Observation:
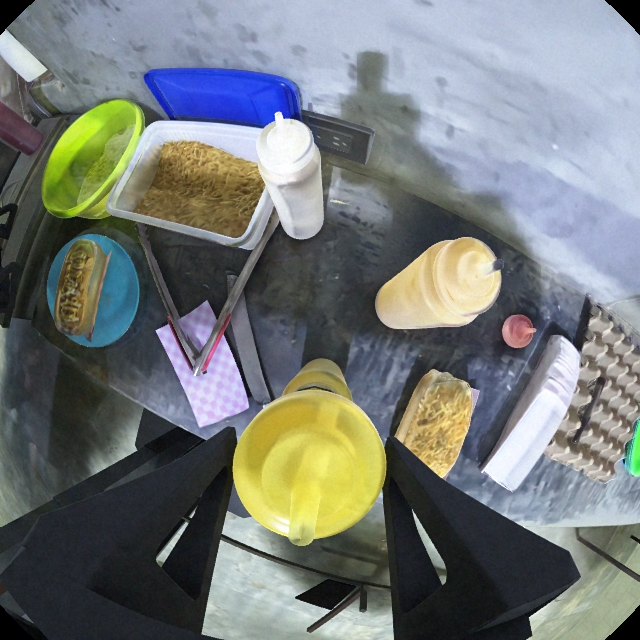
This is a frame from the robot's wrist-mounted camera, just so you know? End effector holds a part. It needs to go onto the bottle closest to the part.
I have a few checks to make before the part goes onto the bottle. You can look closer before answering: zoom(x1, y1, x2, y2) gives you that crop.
zoom(250, 320, 560, 630)
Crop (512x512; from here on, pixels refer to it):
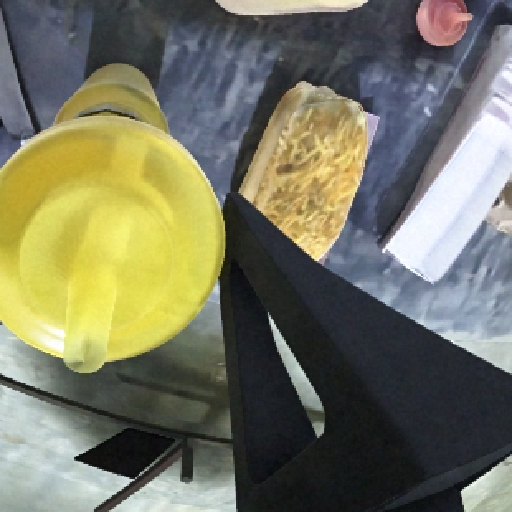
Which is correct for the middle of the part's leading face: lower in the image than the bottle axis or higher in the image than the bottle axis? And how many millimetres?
higher, 14 mm
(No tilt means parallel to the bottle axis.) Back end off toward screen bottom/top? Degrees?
Toward screen top, 4°
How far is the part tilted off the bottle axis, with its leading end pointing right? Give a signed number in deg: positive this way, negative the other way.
-1
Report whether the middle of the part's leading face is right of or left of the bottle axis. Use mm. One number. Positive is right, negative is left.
+4
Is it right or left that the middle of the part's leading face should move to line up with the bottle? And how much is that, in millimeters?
left, 4 mm
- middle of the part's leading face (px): [99, 231]
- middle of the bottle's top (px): [106, 162]
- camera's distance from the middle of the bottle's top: 22.9 cm
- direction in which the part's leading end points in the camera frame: [0.00, 0.13, 0.99]
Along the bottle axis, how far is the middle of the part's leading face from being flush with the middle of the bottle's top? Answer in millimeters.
Unclear from this far: probably 94 to 118 mm. A closer look would help.
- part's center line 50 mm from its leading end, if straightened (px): [78, 364]
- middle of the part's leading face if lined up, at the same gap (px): [84, 282]
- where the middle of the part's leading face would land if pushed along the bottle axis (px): [114, 132]
